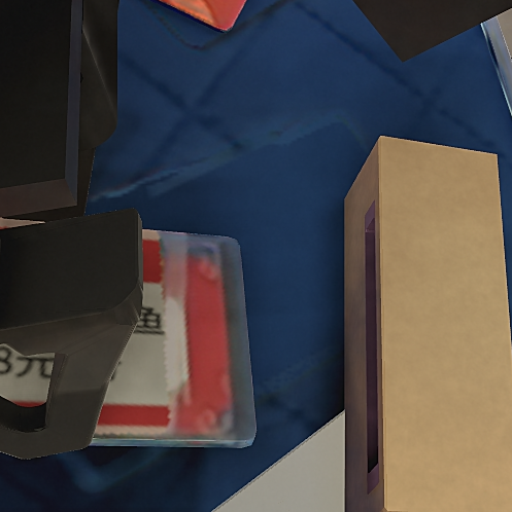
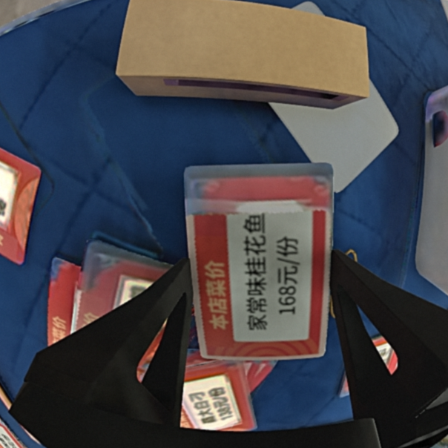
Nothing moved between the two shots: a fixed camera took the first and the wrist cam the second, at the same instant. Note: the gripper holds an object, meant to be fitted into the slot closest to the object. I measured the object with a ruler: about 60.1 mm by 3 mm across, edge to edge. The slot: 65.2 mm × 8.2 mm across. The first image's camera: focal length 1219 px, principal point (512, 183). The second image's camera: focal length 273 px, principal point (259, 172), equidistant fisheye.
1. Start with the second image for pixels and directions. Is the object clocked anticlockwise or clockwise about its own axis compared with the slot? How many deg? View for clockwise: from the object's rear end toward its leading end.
Anticlockwise, 13°

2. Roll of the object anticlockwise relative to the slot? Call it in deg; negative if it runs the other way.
13

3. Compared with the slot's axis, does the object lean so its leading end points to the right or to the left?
Left

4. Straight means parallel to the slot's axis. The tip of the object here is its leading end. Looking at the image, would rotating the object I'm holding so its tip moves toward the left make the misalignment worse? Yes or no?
Yes

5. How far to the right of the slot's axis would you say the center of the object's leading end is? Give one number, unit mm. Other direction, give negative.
0.2

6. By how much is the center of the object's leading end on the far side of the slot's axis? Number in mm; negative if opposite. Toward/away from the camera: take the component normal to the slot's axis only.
3.2

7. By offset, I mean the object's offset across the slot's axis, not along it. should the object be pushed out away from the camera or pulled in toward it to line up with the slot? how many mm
pulled in toward the camera, 3.2 mm

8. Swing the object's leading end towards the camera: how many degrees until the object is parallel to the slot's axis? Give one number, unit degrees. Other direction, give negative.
1

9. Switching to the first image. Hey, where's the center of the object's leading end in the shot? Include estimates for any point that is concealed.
(246, 336)

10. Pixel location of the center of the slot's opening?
(371, 339)

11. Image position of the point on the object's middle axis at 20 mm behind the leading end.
(160, 331)

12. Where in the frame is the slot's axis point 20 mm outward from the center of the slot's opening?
(290, 331)

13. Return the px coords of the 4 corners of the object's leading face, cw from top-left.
(239, 239), (257, 438), (254, 445), (237, 246)

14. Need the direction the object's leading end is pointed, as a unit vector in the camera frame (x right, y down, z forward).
[0.91, 0.11, 0.41]

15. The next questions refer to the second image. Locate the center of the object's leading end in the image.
(258, 163)

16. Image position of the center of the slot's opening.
(260, 88)

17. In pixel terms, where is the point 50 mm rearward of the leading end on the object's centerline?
(260, 282)

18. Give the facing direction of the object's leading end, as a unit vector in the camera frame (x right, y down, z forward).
[-0.02, -1.00, -0.03]

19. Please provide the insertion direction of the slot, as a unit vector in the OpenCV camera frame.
[0.04, -1.00, -0.04]

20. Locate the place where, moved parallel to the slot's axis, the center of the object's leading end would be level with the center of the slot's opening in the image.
(261, 90)

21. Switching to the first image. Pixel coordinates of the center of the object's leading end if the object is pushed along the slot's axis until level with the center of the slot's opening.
(367, 347)
